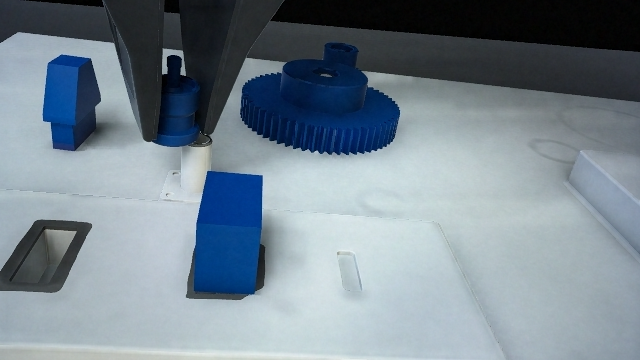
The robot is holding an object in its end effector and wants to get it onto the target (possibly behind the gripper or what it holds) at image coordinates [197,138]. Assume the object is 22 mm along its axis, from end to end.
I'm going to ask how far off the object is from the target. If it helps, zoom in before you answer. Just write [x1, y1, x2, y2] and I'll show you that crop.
[90, 0, 260, 170]
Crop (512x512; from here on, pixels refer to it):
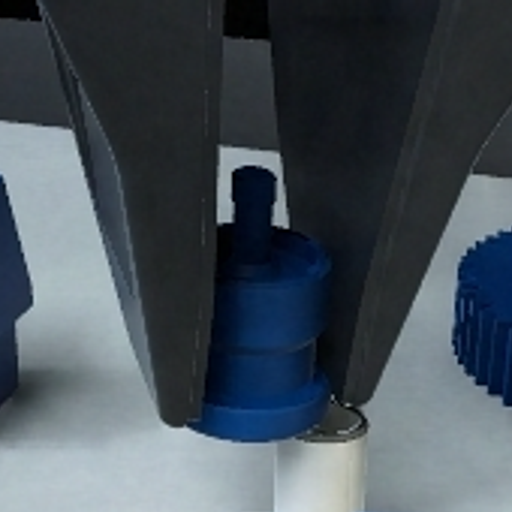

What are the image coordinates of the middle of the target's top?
(322, 418)

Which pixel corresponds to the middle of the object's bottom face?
(248, 404)

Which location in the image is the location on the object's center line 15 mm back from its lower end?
(252, 251)

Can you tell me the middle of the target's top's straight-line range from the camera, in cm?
15.7 cm

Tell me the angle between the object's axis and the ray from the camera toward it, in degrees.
62

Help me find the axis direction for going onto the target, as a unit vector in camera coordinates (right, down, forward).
[-0.14, 0.87, 0.47]

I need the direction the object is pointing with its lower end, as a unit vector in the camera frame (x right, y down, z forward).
[-0.16, 0.84, 0.52]

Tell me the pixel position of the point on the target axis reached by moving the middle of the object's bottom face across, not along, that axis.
(323, 407)

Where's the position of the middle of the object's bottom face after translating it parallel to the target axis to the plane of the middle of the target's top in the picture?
(247, 415)

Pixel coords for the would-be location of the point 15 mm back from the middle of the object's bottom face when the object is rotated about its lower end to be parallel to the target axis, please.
(250, 246)

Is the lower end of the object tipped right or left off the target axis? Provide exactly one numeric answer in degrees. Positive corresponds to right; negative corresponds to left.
-1

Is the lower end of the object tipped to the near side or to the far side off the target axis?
Far side

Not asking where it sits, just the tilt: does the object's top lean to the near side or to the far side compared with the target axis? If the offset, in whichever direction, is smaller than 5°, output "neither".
neither

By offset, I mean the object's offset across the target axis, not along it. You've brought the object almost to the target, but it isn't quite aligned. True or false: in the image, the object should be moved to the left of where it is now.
False

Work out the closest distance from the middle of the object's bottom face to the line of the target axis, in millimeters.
6.7
